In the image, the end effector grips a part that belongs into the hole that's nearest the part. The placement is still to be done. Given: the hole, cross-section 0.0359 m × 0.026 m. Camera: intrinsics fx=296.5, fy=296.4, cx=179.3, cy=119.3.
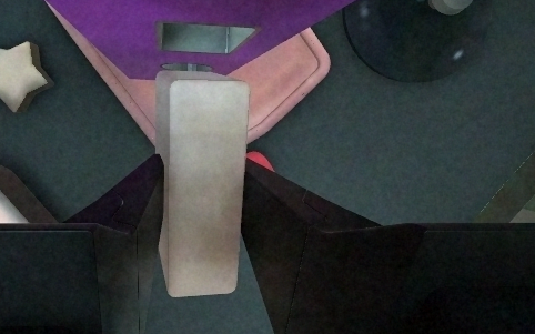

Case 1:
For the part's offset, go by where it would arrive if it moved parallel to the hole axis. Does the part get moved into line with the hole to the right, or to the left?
right
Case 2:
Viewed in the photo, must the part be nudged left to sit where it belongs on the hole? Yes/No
No
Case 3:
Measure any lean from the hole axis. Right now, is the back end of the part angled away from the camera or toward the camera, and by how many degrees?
Away from the camera, 12 degrees
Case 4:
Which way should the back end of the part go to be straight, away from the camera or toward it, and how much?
Toward the camera, 12 degrees.
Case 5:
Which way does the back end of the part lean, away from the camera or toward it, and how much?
Away from the camera, 12 degrees.
